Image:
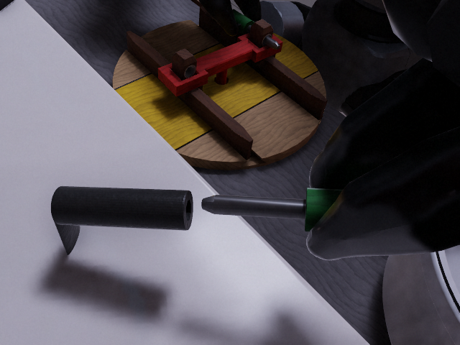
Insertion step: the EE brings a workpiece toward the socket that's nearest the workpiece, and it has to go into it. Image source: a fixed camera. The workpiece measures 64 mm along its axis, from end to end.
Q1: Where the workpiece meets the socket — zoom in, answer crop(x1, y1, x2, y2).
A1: crop(140, 150, 280, 290)
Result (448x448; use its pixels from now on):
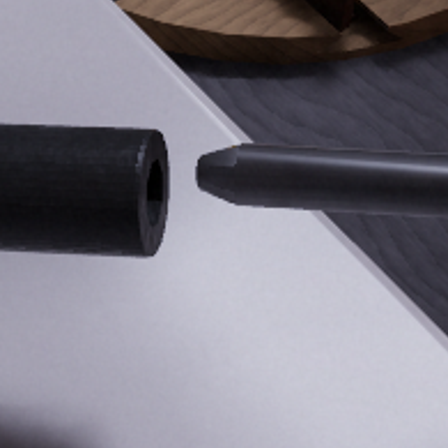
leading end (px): [198, 171]
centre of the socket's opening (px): [154, 193]
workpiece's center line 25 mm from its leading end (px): [410, 183]
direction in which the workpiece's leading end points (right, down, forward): [-0.99, -0.04, 0.16]
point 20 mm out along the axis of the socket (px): [317, 199]
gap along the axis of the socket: 6.5 mm
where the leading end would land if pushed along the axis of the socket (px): [145, 169]
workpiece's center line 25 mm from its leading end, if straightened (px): [410, 180]
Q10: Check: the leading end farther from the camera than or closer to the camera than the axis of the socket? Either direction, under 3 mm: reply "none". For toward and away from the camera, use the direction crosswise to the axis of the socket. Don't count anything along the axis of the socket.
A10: closer
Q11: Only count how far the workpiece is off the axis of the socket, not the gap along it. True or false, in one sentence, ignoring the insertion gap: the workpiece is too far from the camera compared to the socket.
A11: False, it is not too far from the camera.
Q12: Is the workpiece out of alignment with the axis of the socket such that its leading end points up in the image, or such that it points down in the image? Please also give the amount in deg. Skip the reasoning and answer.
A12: up, 1°
